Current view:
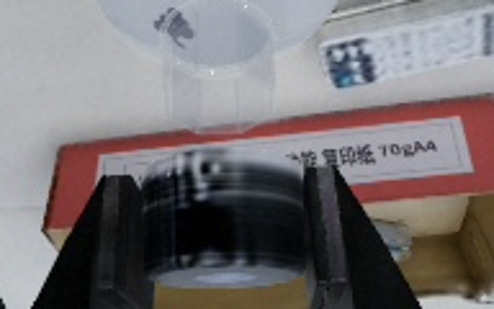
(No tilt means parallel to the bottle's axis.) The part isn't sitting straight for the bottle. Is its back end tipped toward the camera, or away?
Away
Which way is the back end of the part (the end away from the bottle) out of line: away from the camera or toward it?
Away from the camera
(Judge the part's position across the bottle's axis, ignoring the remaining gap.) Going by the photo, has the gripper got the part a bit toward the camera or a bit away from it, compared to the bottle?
A bit toward the camera, 4 mm.
